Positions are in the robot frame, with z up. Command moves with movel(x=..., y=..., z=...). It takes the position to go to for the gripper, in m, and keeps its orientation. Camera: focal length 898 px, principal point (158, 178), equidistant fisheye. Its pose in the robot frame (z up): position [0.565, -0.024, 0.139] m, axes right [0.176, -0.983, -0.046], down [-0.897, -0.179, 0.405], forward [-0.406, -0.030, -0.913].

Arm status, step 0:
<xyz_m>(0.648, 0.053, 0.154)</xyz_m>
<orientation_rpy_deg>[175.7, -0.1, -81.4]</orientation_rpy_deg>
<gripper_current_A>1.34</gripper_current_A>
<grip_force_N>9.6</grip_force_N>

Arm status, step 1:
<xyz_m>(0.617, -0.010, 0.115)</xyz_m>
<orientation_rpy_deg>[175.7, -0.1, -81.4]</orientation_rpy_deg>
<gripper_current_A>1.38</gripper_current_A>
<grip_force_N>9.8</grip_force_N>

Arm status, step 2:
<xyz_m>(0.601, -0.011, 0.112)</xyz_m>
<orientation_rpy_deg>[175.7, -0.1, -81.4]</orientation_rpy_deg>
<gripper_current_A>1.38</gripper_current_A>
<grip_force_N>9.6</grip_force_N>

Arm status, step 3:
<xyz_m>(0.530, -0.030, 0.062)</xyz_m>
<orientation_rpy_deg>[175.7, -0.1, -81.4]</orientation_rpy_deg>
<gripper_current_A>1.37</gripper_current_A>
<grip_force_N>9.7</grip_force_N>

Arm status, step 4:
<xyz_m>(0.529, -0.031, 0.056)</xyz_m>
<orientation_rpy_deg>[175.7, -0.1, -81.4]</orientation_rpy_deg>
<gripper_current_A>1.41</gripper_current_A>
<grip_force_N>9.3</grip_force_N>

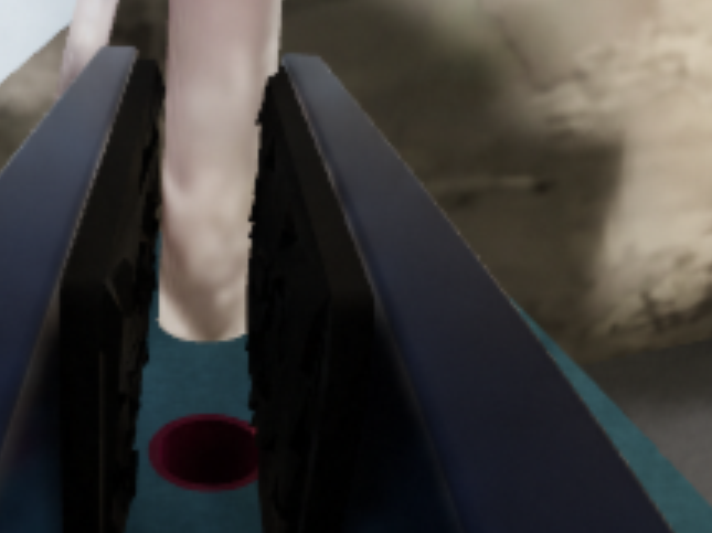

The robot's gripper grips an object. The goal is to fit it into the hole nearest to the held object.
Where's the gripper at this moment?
(0.529, -0.031, 0.056)
